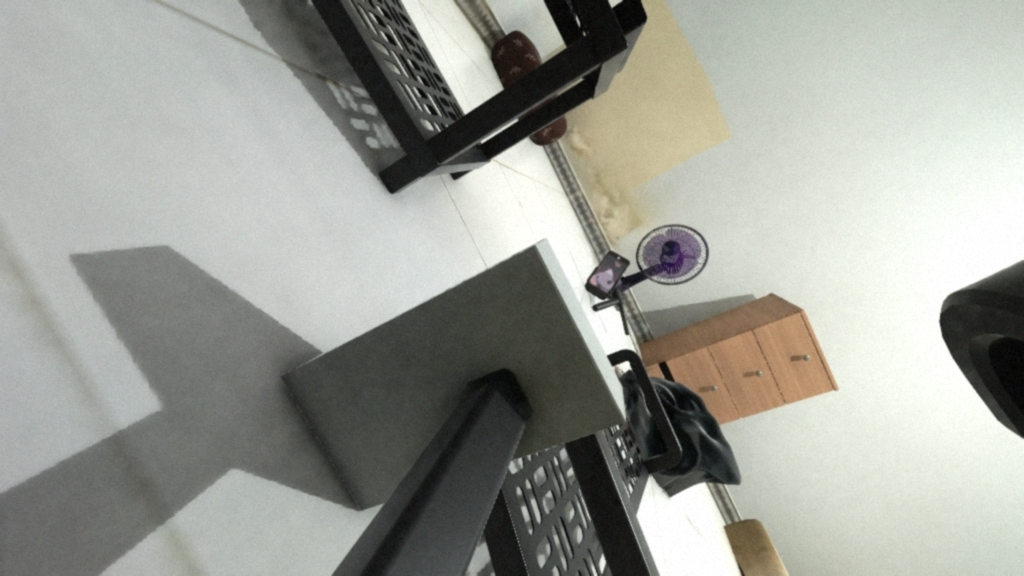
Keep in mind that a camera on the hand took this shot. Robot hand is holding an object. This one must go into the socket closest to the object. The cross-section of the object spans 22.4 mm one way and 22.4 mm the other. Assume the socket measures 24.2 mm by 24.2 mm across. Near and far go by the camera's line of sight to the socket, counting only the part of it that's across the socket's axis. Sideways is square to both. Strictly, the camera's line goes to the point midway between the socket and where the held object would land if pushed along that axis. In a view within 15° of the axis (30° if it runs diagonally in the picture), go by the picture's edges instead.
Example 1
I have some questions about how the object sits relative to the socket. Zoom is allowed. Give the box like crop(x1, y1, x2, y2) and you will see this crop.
crop(310, 286, 600, 576)
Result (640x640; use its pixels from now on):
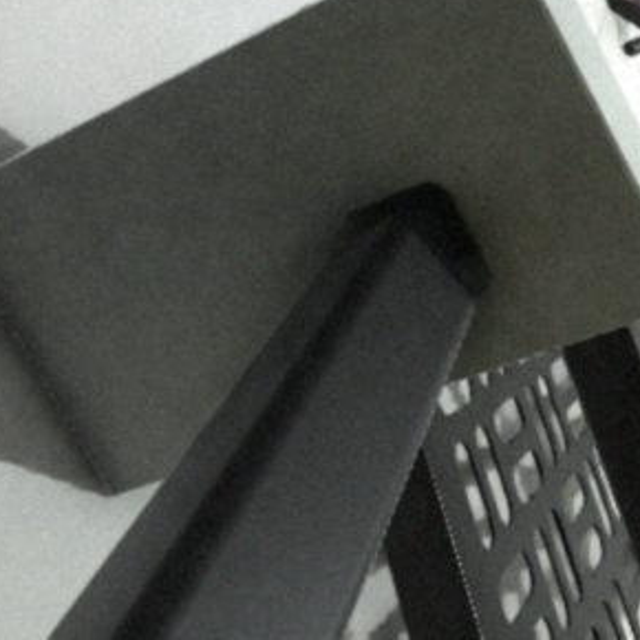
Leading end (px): [400, 282]
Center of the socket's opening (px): [414, 254]
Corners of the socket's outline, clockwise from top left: [330, 220], [439, 174], [500, 288], [390, 329]
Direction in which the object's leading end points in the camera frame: [0.27, -0.26, 0.93]
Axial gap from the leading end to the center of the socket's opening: 7.0 mm
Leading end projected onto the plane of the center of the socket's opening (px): [410, 262]
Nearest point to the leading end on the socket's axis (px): [404, 273]
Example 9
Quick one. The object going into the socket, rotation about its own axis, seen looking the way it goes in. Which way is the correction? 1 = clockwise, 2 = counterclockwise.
1
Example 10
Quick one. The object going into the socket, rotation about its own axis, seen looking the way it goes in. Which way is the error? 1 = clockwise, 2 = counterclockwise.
2
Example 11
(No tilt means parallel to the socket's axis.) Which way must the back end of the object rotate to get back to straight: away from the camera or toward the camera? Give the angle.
Toward the camera, 3.7°
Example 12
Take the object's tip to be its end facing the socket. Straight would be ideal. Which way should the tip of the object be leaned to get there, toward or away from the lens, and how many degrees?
Away from the lens, 3.7°
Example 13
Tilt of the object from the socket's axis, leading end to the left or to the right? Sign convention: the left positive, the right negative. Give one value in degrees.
-1.5
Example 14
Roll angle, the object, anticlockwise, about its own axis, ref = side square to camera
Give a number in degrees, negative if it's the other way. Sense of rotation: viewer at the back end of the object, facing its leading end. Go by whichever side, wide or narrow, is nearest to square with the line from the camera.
-24.2
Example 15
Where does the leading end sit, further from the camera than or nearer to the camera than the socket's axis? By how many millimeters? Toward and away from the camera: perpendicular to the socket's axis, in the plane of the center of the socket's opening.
2.0 mm further
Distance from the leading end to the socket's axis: 2.0 mm
